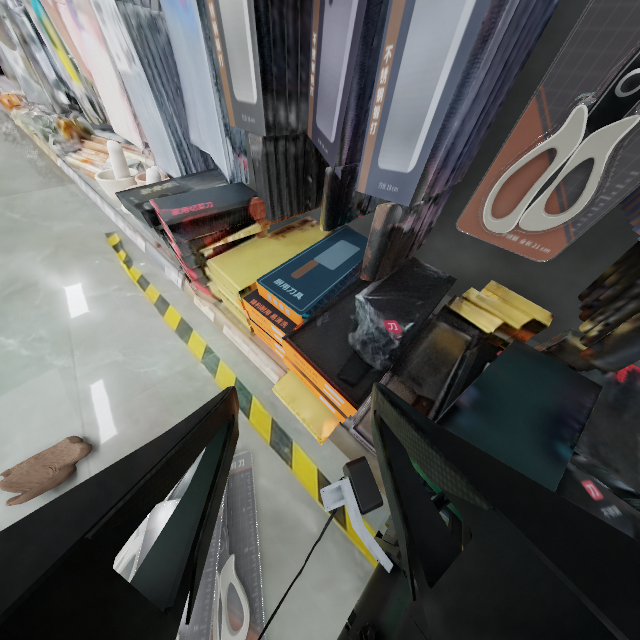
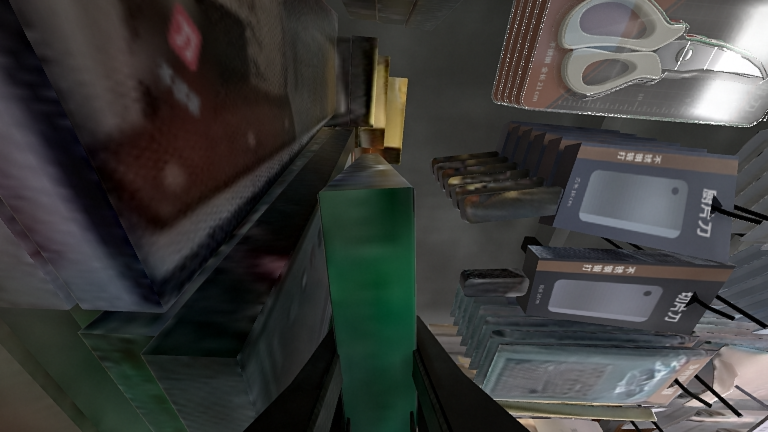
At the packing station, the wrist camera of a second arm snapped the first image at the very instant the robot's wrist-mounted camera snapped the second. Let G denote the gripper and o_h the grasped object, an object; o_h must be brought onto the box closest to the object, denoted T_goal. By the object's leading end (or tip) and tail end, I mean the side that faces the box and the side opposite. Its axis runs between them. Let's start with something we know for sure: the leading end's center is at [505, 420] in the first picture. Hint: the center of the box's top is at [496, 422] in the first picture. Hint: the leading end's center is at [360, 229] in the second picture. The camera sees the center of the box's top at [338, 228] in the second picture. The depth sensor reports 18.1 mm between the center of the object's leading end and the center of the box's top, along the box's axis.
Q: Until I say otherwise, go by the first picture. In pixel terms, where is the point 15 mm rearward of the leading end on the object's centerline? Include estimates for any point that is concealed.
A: [513, 417]

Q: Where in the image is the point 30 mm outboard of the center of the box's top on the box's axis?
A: [513, 418]

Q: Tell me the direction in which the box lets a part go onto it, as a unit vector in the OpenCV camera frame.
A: [-0.06, 0.60, 0.79]

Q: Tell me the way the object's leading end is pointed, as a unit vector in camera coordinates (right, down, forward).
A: [-0.01, 0.69, 0.73]

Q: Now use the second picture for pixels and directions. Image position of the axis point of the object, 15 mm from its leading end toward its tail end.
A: [378, 228]

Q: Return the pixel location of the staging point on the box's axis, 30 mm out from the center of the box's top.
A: [374, 230]

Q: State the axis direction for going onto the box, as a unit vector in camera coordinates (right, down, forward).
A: [-1.00, -0.06, -0.05]

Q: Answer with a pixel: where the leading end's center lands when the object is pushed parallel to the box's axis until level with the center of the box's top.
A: [338, 228]

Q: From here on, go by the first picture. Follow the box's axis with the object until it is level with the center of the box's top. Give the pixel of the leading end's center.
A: [495, 423]

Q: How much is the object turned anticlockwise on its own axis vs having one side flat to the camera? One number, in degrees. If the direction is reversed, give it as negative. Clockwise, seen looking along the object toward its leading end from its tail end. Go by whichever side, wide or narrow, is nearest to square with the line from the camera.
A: 16

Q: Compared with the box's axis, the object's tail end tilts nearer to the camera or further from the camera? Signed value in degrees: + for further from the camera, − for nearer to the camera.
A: -2

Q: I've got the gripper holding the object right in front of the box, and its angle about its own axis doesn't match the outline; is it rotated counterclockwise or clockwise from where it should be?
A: It's rotated 13° clockwise from where it should be.

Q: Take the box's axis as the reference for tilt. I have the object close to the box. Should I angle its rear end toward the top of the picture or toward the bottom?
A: Bottom

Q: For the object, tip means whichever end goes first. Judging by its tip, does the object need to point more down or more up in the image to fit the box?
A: up

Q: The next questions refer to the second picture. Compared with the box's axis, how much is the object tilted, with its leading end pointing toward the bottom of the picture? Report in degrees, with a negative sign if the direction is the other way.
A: 7
